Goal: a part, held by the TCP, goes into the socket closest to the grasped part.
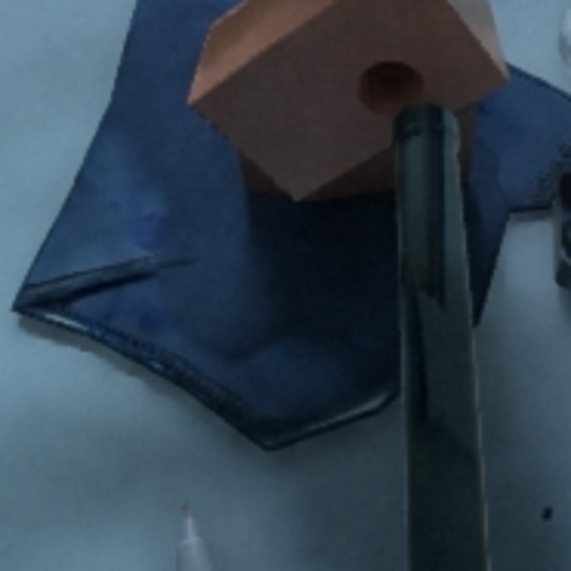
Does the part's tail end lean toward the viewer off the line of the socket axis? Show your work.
If it were straight, the part would be seen about 32° from end-on
It's seen about 40° from end-on
Its tail end leans 40 - 32 = 8° away from the viewer, so its leading end points toward the viewer
Final answer: no
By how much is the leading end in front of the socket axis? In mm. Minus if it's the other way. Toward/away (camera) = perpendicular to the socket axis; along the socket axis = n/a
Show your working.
Leading end at (424, 123), socket at (391, 89)
Gap along the axis ≈ 7.7 mm
Pushed straight in, it lands at (422, 101)
Its miss has a component of 13.9 px away from the viewer
Scale that way ≈ 4.64 px/mm
Offset = 13.9 / 4.64 = 3.0 mm
Final answer: -3.0
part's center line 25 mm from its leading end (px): (430, 225)
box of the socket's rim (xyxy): [356, 60, 426, 116]
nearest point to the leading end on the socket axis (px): (392, 110)
